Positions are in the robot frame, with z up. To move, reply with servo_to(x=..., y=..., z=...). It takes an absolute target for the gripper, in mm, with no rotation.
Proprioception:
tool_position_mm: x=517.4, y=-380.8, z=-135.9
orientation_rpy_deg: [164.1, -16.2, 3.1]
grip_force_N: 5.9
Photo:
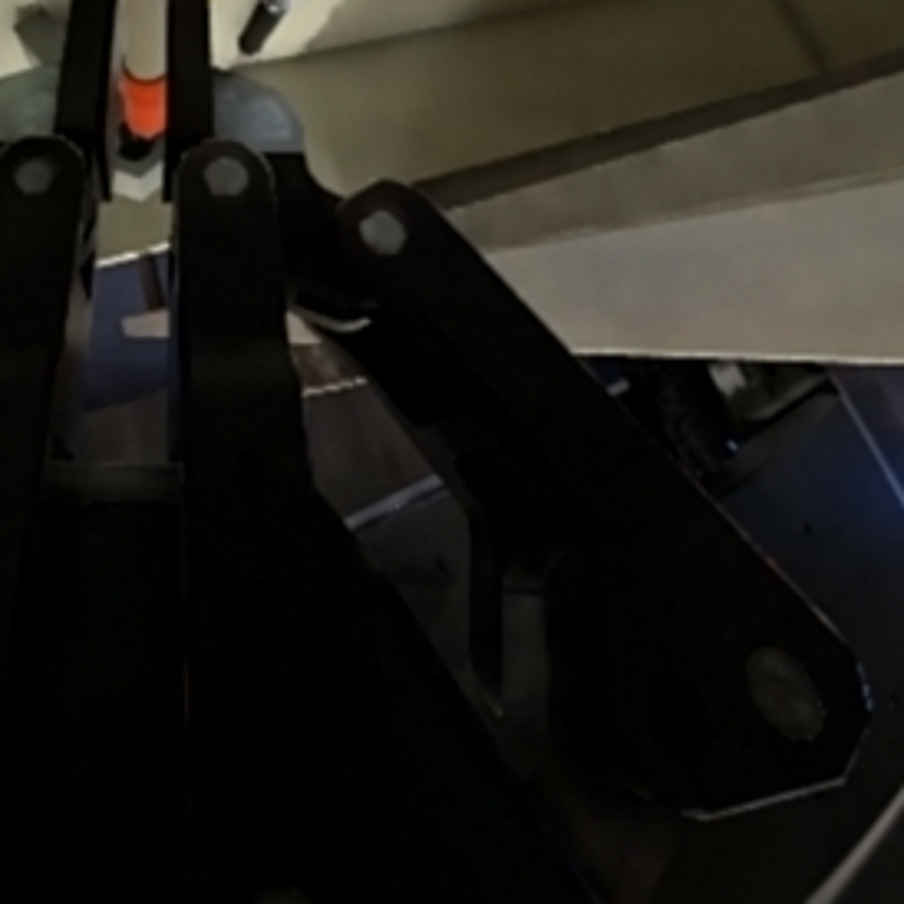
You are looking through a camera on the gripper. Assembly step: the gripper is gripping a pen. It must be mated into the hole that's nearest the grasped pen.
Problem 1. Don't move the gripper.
servo_to(x=517.4, y=-380.8, z=-135.9)
